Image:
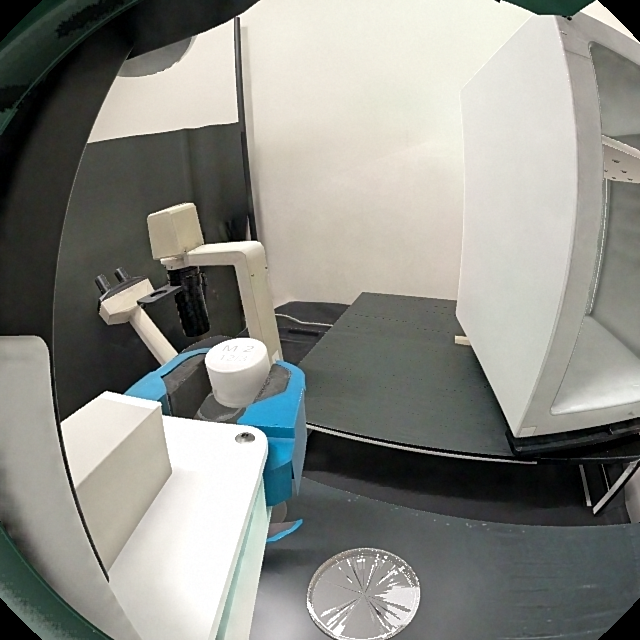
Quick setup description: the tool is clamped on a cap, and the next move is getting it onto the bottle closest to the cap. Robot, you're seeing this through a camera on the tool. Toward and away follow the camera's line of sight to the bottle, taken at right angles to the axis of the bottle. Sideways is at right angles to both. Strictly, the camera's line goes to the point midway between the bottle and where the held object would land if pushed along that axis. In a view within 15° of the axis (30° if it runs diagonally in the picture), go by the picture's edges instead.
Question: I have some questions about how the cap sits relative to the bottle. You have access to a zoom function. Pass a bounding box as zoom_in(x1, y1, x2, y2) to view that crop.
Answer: zoom_in(150, 320, 350, 520)
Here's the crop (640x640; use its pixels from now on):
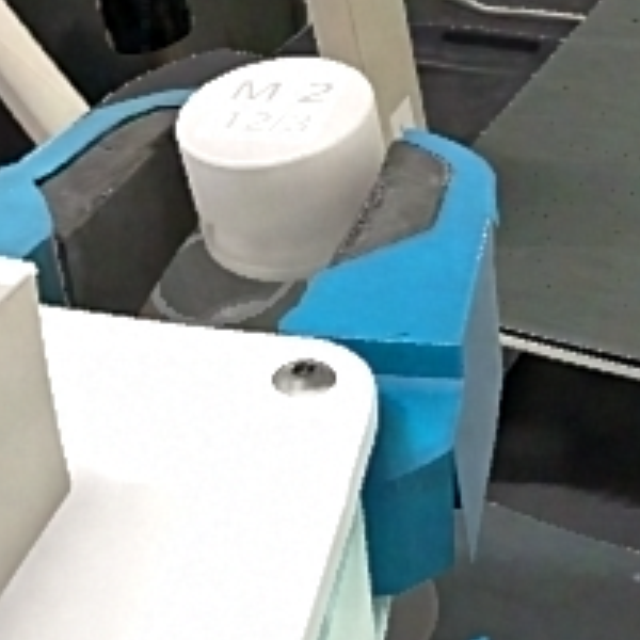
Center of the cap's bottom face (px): (299, 214)
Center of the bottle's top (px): (224, 272)
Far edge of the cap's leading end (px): (280, 163)
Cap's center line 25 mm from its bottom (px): (275, 113)
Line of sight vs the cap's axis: 54°

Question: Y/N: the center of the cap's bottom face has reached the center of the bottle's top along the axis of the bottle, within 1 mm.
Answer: No
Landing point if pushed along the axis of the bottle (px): (314, 271)
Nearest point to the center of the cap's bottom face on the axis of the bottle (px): (205, 217)

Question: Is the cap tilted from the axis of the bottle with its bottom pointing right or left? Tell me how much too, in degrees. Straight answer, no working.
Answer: Left, 1°
